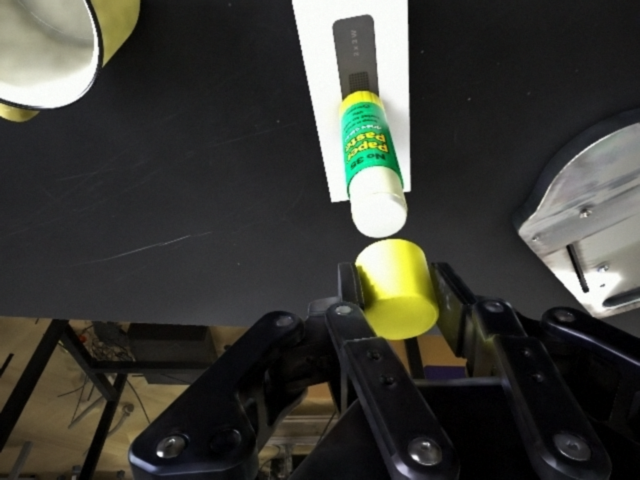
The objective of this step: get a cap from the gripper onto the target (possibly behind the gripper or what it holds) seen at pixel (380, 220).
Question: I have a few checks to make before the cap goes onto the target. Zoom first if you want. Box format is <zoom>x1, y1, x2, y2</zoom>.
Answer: <zoom>270, 120, 470, 320</zoom>
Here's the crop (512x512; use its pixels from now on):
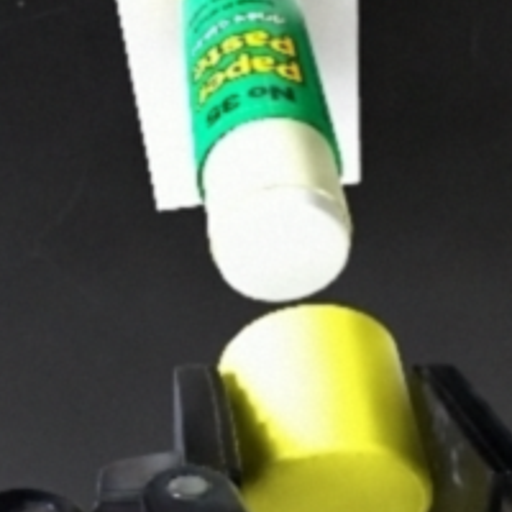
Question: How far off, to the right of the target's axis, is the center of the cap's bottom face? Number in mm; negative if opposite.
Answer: 0.5
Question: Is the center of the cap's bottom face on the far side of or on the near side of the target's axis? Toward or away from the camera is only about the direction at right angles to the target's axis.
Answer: Far side
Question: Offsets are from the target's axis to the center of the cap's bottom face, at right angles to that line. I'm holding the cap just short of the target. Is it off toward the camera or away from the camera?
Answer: It's off away from the camera.
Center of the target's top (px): (283, 256)
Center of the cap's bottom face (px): (307, 368)
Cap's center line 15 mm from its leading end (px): (319, 437)
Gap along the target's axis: 27.0 mm
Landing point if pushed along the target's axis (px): (287, 262)
